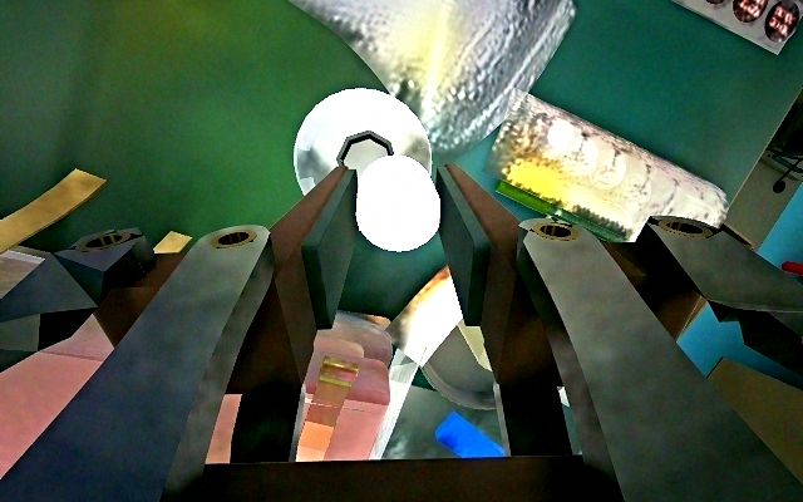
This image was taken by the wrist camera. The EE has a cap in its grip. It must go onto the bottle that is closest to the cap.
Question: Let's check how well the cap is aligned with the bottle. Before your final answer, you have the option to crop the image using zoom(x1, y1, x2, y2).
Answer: zoom(260, 60, 460, 260)
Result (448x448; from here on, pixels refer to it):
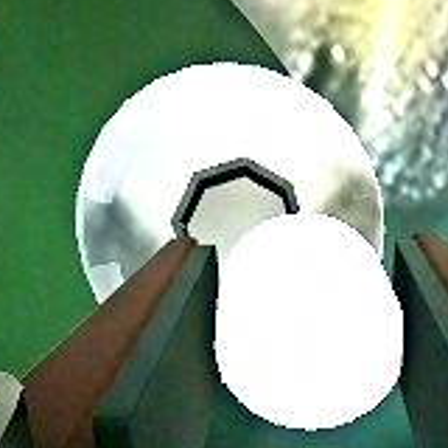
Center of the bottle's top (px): [239, 229]
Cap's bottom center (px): [303, 299]
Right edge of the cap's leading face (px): [387, 301]
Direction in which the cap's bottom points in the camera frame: [-0.03, -0.52, 0.85]
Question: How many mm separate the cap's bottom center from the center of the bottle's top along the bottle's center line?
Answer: Can't tell exactly from nearly end-on: about 1 to 15 mm. A look from the side would settle it.
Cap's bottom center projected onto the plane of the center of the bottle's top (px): [300, 297]
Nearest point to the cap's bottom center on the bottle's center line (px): [238, 226]
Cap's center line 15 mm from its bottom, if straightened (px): [311, 303]
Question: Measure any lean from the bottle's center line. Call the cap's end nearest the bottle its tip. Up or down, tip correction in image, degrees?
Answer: Down 18.7°
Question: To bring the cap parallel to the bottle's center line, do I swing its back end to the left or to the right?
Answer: Right
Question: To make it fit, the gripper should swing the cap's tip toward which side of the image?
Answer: Left
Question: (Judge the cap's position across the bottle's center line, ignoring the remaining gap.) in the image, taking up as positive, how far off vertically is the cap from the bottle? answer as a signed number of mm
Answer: -12 mm
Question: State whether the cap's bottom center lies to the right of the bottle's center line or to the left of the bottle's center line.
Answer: Right
